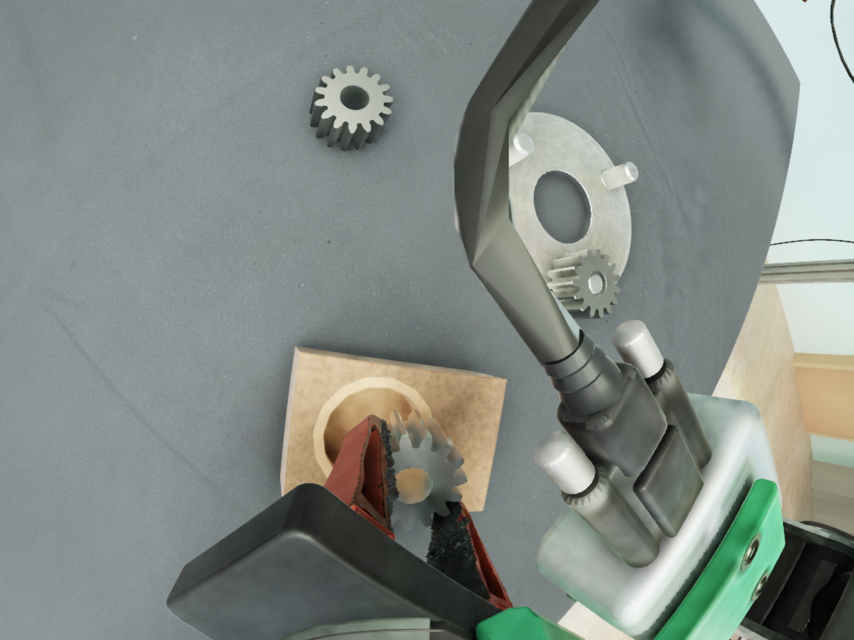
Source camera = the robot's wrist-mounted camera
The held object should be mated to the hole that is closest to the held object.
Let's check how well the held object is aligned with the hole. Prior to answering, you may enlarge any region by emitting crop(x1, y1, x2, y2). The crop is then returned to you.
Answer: crop(280, 330, 530, 580)
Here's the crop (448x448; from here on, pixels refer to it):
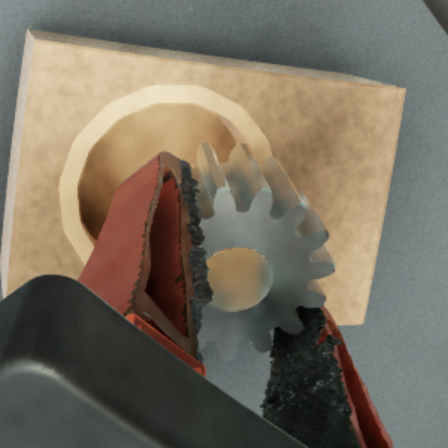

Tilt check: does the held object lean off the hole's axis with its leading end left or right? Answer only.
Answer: Right

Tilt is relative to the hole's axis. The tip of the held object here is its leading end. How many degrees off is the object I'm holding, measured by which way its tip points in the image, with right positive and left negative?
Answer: 9°

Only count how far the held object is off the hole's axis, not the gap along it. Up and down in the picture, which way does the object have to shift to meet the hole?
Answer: Up

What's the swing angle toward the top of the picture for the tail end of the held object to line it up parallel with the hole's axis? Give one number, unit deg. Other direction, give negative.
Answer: 9

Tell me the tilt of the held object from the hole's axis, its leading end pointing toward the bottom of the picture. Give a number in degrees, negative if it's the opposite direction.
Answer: -9

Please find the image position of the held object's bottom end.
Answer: [216, 224]

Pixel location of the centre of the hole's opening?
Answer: [172, 195]

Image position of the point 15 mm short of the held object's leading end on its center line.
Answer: [226, 255]

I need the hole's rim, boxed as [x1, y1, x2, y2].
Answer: [78, 102, 261, 281]

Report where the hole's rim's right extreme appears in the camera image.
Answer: [261, 186]

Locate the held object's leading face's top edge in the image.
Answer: [217, 140]

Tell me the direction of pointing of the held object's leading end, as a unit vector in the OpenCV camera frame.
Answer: [-0.21, -0.15, 0.97]

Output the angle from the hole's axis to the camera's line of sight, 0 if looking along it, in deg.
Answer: 21

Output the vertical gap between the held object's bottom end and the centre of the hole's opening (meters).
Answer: 0.016

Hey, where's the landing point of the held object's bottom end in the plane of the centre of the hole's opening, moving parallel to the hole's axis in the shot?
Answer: [196, 204]

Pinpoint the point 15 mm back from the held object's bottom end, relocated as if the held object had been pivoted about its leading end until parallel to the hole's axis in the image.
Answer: [237, 245]
